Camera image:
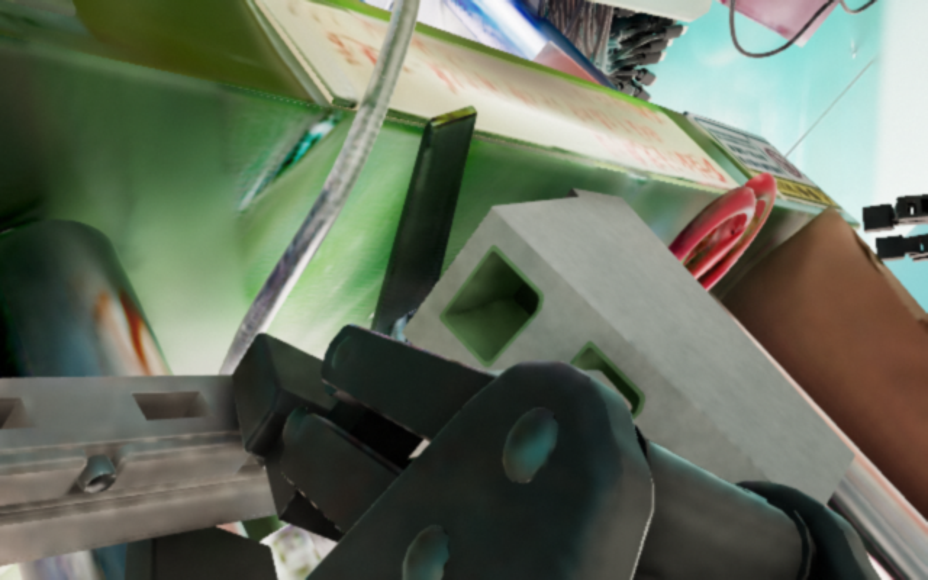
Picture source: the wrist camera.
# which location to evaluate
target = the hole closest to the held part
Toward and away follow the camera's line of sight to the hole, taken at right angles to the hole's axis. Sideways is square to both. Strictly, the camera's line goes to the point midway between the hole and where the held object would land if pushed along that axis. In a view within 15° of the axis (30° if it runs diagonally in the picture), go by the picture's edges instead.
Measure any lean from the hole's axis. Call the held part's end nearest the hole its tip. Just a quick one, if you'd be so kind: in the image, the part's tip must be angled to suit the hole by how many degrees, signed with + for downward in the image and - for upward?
-11°
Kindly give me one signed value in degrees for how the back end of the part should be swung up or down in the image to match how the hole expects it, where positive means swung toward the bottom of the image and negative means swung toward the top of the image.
+11°
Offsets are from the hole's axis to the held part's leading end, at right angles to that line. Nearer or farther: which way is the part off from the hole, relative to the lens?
Nearer
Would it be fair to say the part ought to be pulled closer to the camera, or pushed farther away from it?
pushed
